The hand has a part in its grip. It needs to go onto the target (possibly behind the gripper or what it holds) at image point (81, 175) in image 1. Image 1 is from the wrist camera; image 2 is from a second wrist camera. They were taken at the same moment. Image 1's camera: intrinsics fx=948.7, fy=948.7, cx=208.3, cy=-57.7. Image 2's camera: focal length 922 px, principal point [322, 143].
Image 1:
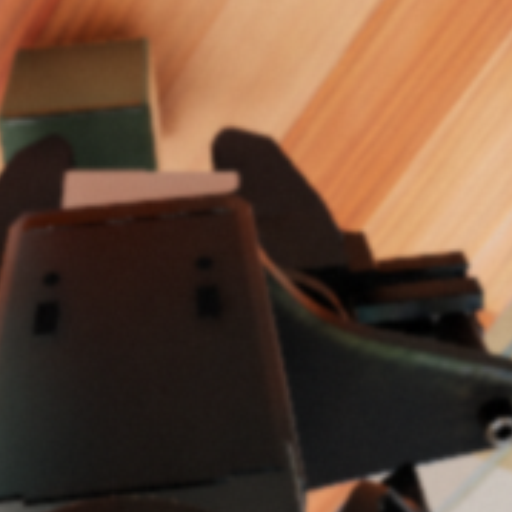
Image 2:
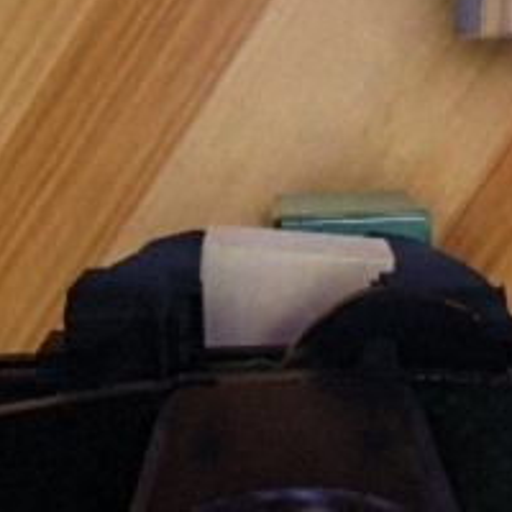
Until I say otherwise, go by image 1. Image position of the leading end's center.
[148, 237]
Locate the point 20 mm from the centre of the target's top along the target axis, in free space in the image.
[74, 241]
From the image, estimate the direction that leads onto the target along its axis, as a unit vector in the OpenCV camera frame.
[-0.06, -0.36, 0.93]
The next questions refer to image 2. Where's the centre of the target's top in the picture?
[355, 290]
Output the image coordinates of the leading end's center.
[288, 315]
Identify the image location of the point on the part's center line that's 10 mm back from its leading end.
[289, 332]
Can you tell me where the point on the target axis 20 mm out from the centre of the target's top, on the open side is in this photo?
[366, 319]
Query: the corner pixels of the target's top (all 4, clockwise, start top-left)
[273, 216], [432, 210], [435, 361], [278, 368]
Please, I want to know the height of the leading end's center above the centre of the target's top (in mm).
20 mm
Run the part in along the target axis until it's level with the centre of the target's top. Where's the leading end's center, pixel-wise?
[286, 287]
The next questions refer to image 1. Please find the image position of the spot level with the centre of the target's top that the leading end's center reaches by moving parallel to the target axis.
[148, 173]
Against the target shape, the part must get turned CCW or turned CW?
CCW
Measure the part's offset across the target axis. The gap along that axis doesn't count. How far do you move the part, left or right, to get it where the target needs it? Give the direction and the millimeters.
13 mm left
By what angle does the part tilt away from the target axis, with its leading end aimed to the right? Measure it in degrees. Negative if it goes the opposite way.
-1
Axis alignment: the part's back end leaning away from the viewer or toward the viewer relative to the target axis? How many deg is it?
0 degrees
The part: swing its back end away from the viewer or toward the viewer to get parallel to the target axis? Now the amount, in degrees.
0 degrees
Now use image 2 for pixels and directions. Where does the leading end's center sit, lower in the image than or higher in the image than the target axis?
Higher
